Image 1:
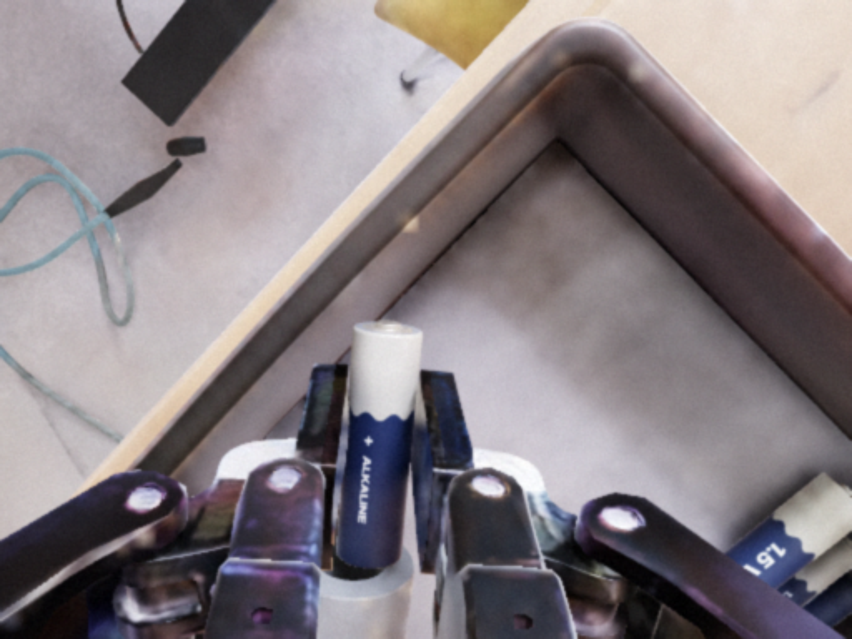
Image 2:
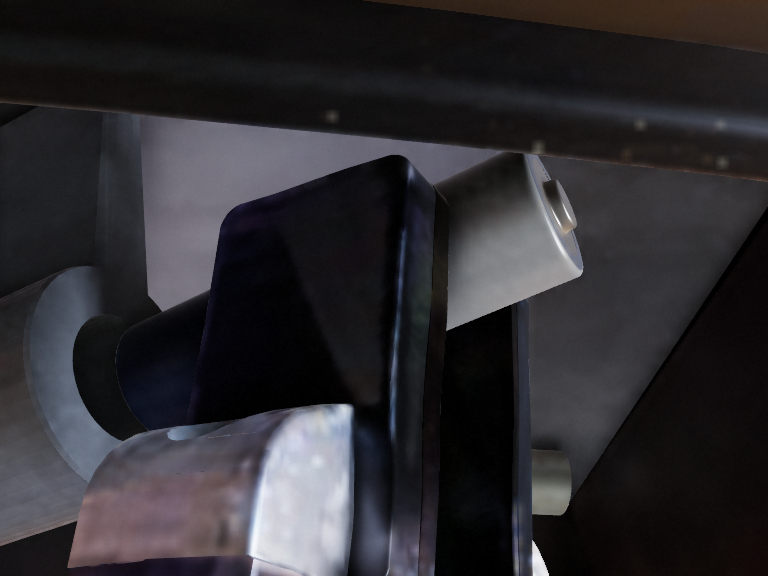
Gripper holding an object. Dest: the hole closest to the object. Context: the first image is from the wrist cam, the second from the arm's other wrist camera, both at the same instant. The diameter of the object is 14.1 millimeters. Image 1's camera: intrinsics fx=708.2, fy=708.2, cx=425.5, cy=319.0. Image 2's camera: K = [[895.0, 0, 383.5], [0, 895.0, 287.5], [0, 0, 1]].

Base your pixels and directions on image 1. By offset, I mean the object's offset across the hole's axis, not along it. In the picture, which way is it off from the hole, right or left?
right

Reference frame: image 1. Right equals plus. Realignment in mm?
-3.5 mm

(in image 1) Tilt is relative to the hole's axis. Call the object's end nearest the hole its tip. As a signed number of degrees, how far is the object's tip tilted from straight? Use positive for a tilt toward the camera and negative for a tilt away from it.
+3°

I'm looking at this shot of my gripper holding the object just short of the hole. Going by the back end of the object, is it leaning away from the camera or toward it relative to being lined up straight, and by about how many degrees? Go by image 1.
Away from the camera, 3°

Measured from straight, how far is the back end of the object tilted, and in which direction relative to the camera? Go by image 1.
3°, away from the camera
